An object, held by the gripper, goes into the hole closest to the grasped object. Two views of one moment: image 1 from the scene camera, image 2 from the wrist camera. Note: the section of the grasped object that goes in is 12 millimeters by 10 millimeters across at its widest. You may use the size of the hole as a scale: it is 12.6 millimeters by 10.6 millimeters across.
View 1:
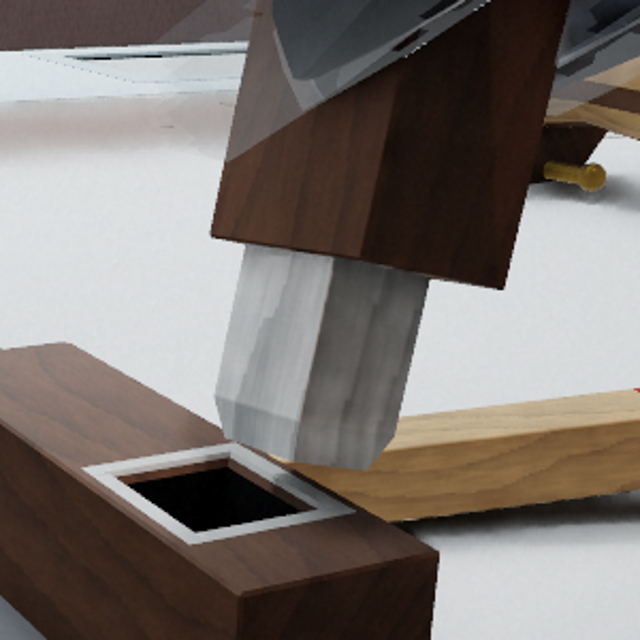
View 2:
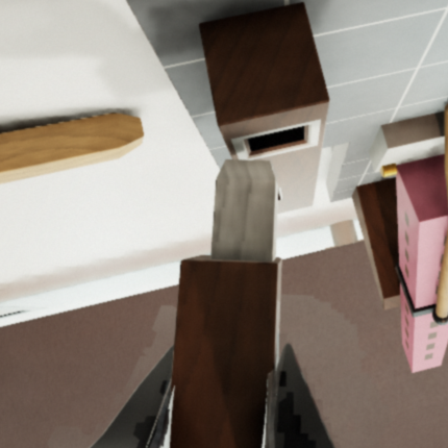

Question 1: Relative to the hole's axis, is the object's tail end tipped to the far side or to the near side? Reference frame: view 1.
Far side

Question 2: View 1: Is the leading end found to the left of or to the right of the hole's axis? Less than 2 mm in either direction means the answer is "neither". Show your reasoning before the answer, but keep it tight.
Leading end at [294, 453], hole at [214, 489]
Gap along the axis ≈ 3.3 mm
Pushed straight in, it lands at [291, 490]
Its miss has a component of 76.8 px right
Scale that way ≈ 12.2 px/mm
Offset = 76.8 / 12.2 = 6.3 mm
Answer: Right

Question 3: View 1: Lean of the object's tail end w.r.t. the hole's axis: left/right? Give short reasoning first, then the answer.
Leading end at [294, 453]
30 mm back along its center line: [374, 84]
If it were straight, that would be at [321, 78]
The difference has a component of 57.7 px right
At about 13.23 px/mm, that's 57.7 / 13.23 = 4.4 mm
Its tail end leans asin(4.4 / 30) = 8° that way, so its leading end points left
Answer: Right

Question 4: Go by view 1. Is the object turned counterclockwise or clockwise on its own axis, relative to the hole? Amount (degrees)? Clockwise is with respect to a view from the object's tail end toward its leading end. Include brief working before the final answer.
Across its leading end, its midline runs from [252, 448] to [334, 458]
Matched to the hole, that would run from [251, 448] to [335, 459]
So it's rolled about 1° counterclockwise
Answer: 1° counterclockwise

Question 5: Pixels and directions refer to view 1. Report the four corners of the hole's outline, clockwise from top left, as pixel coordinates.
[115, 473], [229, 454], [318, 506], [197, 529]

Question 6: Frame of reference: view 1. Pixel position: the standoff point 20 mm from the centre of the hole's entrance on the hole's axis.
[227, 251]

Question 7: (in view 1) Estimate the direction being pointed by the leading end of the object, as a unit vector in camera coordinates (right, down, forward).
[-0.19, 0.97, 0.15]

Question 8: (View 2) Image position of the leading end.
[249, 163]

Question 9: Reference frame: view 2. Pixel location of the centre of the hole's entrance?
[277, 142]

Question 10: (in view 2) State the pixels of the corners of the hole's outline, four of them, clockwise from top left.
[244, 139], [308, 125], [307, 144], [249, 157]

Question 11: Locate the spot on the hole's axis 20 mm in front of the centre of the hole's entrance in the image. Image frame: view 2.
[302, 254]

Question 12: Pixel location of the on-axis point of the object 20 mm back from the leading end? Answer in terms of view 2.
[243, 284]

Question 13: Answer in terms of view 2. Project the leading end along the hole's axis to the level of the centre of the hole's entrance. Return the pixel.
[246, 145]
